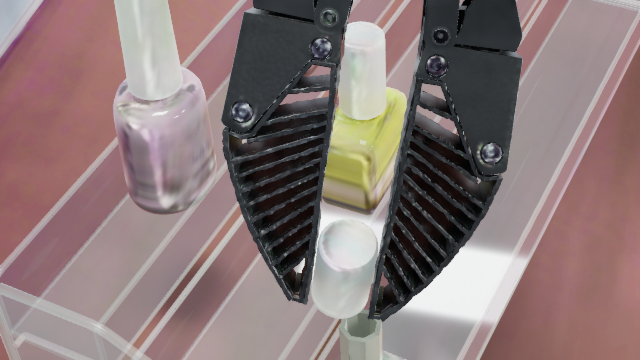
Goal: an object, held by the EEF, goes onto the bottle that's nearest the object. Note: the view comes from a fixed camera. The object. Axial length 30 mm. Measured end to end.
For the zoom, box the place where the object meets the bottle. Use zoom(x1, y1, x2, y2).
zoom(220, 130, 450, 360)
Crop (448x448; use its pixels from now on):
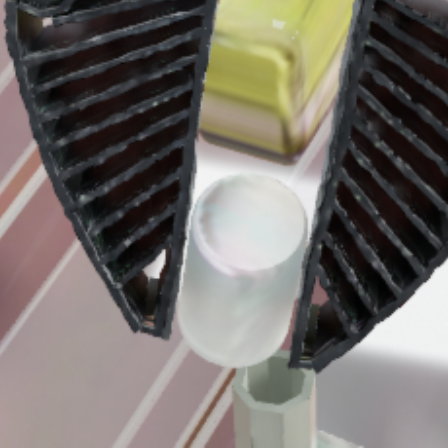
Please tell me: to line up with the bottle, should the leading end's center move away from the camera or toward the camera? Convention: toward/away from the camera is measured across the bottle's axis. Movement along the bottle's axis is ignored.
toward
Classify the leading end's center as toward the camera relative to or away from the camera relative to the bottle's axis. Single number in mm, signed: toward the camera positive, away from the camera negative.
-5
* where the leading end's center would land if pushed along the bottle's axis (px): [235, 352]
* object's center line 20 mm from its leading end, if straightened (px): [229, 221]
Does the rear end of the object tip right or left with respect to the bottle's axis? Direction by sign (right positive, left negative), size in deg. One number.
6
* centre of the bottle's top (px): [273, 380]
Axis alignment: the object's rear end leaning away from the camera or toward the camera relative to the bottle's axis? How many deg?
16° toward
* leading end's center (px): [233, 315]
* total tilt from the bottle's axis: 17°
